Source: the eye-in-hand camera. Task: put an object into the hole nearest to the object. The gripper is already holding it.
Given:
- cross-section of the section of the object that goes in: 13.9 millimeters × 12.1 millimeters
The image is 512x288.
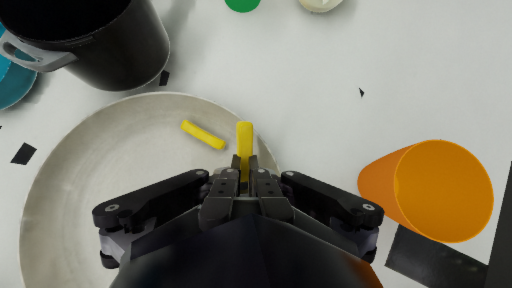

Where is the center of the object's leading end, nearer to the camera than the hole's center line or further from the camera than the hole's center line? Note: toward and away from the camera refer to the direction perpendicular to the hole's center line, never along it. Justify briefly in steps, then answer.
Leading end at (243, 180), hole at (239, 186)
Gap along the axis ≈ 1.6 mm
Pushed straight in, it lands at (243, 181)
Its miss has a component of 4.3 px further from the camera
Scale that way ≈ 0.55 px/mm
Offset = 4.3 / 0.55 = 7.8 mm
Final answer: Further
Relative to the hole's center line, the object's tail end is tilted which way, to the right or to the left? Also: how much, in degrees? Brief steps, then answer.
Leading end at (243, 180)
50 mm back along its center line: (244, 126)
If it were straight, that would be at (238, 126)
The difference has a component of 6.2 px to the right
At about 1.2 px/mm, that's 6.2 / 1.2 = 5.2 mm
Its tail end leans asin(5.2 / 50) = 6° that way, so its leading end points to the left
Final answer: 6 degrees right
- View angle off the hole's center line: 61 degrees
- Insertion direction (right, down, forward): [0.06, 0.95, 0.30]
